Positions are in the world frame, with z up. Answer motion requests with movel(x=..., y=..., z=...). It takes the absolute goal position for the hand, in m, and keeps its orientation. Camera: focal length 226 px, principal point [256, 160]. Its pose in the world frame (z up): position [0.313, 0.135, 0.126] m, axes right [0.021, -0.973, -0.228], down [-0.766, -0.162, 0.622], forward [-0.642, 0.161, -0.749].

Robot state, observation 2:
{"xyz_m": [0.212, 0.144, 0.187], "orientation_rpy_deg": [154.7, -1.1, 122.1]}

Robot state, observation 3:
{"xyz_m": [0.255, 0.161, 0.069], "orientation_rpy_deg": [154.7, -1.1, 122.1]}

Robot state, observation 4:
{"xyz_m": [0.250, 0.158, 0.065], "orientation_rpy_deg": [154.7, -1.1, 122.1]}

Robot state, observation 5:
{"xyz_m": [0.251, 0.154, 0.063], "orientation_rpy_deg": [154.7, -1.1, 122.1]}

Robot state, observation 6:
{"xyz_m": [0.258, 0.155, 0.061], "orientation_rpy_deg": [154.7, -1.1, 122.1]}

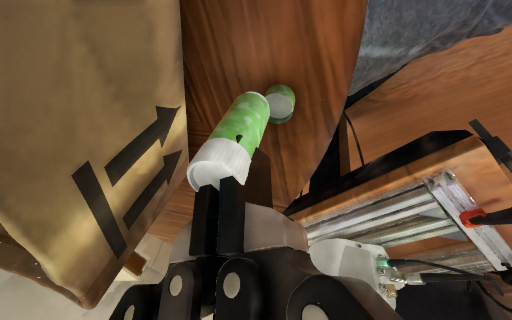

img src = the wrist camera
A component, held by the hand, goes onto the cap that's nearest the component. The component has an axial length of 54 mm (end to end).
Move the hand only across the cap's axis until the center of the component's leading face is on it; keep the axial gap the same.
movel(x=0.251, y=0.145, z=0.061)
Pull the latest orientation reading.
[154.7, -1.1, 122.1]
